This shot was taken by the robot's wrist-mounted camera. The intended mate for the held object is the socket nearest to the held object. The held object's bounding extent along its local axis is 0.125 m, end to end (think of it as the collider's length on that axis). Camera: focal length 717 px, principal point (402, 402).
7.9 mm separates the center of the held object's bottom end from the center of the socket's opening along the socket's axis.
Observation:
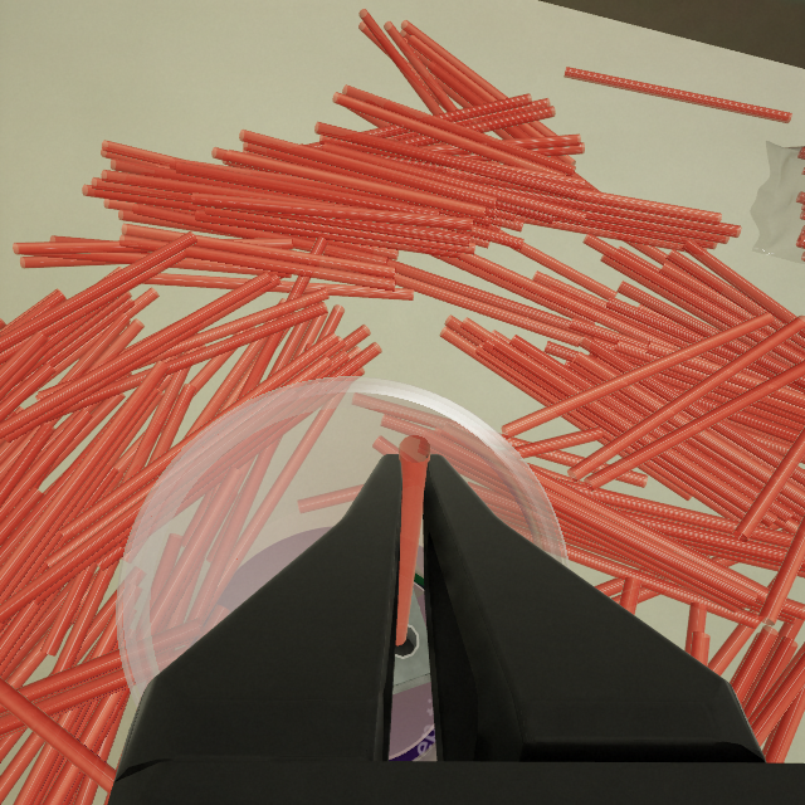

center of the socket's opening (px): (402, 640)
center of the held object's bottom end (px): (397, 636)
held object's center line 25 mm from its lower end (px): (399, 614)
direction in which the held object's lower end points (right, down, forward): [-0.03, 0.53, 0.85]
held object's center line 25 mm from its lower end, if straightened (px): (399, 621)
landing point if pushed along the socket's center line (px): (397, 640)
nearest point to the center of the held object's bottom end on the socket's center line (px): (403, 636)
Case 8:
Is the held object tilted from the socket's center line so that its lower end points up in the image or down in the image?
down
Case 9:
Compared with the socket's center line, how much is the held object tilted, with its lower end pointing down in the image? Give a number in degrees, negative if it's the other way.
5
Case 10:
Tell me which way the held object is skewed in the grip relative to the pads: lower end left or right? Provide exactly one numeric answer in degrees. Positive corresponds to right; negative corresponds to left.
0
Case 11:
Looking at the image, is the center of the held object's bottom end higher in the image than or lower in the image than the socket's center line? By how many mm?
0.2 mm lower
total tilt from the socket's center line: 5°
